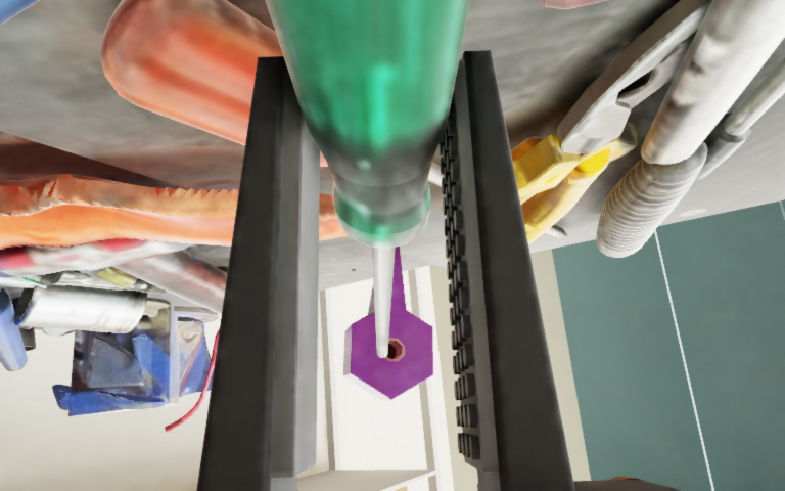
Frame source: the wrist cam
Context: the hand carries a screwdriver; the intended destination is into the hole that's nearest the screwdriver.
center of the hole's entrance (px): (393, 349)
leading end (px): (382, 353)
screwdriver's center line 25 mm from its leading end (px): (381, 338)
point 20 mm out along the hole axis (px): (401, 345)
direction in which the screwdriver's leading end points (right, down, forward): [0.00, 0.43, 0.90]
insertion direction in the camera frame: [-0.19, 0.27, 0.94]
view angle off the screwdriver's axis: 14°
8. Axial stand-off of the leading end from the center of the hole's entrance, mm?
Can't tell exactly from nearly end-on: probably 7 to 34 mm. A look from the side would settle it.
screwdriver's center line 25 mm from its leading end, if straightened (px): (393, 348)
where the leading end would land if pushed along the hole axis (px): (378, 355)
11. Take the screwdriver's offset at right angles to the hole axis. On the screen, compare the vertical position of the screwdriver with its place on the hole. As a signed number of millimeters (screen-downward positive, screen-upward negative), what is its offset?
+2.9 mm
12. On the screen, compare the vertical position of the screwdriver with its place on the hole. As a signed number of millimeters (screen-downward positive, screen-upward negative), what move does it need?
-2.9 mm
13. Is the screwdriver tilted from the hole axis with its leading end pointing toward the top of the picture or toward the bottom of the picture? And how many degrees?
9° down
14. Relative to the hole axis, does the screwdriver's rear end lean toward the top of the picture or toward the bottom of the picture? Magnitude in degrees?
9° up
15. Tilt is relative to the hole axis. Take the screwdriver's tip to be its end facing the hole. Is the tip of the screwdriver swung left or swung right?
It's swung right.
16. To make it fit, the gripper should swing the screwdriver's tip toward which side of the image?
Left
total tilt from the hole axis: 15°
